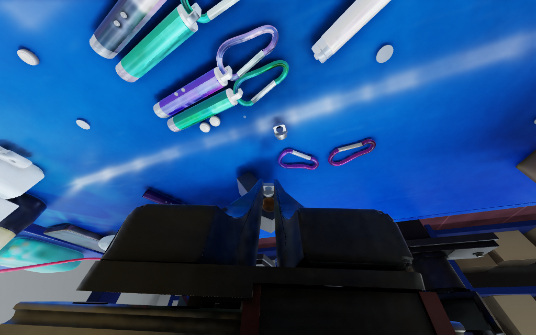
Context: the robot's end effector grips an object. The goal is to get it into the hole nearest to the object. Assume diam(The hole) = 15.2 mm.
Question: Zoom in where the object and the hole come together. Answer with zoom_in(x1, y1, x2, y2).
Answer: zoom_in(220, 150, 320, 250)
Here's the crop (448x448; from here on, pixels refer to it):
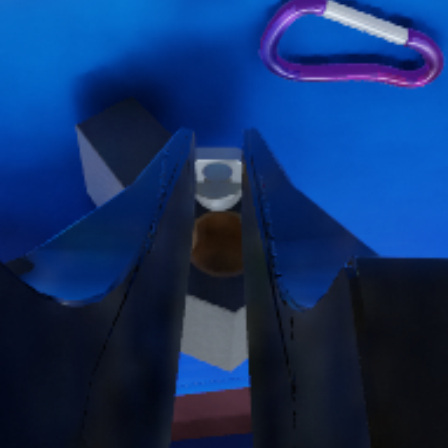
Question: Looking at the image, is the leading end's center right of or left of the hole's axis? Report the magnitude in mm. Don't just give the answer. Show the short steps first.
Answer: Leading end at (218, 192), hole at (223, 242)
Gap along the axis ≈ 13.4 mm
Pushed straight in, it lands at (216, 226)
Its miss has a component of 7.7 px left
Scale that way ≈ 4.36 px/mm
Offset = 7.7 / 4.36 = 1.8 mm
Answer: 1.8 mm left
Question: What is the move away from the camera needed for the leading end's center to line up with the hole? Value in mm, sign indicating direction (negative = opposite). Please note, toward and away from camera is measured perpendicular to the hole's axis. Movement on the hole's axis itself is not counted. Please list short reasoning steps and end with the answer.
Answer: Leading end at (218, 192), hole at (223, 242)
Gap along the axis ≈ 13.4 mm
Pushed straight in, it lands at (216, 226)
Its miss has a component of 15.6 px away from the camera
Scale that way ≈ 3.78 px/mm
Offset = 15.6 / 3.78 = 4.1 mm
Answer: -4.1
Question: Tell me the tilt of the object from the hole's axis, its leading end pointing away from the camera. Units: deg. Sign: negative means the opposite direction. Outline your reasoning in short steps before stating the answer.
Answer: Leading end at (218, 192)
10 mm back along its center line: (217, 164)
If it were straight, that would be at (219, 164)
The difference has a component of 0.7 px away from the camera
At about 3.84 px/mm, that's 0.7 / 3.84 = 0.2 mm
Its rear end leans asin(0.2 / 10) = 1° that way, so its leading end points toward the camera
Answer: -1
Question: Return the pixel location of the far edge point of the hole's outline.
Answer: (224, 214)
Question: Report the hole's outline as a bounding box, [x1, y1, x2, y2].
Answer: [189, 214, 256, 272]
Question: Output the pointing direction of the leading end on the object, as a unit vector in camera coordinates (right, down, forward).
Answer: [0.01, 0.71, 0.71]
